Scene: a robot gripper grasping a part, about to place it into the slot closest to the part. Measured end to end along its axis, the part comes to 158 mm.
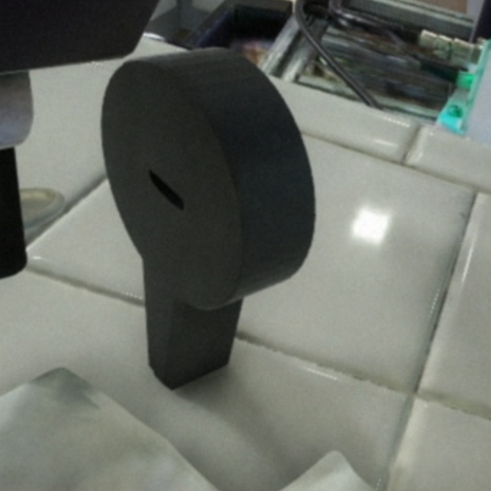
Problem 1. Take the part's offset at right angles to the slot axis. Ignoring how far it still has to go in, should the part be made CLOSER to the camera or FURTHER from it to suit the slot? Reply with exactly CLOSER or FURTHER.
FURTHER
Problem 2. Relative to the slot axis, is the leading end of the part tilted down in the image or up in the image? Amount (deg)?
1 degree up
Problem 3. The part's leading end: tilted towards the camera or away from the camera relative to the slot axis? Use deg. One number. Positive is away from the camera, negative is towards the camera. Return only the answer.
-1
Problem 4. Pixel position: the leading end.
x=63, y=198
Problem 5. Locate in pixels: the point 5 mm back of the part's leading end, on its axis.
x=32, y=206
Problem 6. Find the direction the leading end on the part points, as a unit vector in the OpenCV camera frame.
[0.69, -0.35, 0.64]
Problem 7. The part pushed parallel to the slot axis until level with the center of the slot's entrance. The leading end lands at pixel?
x=166, y=172
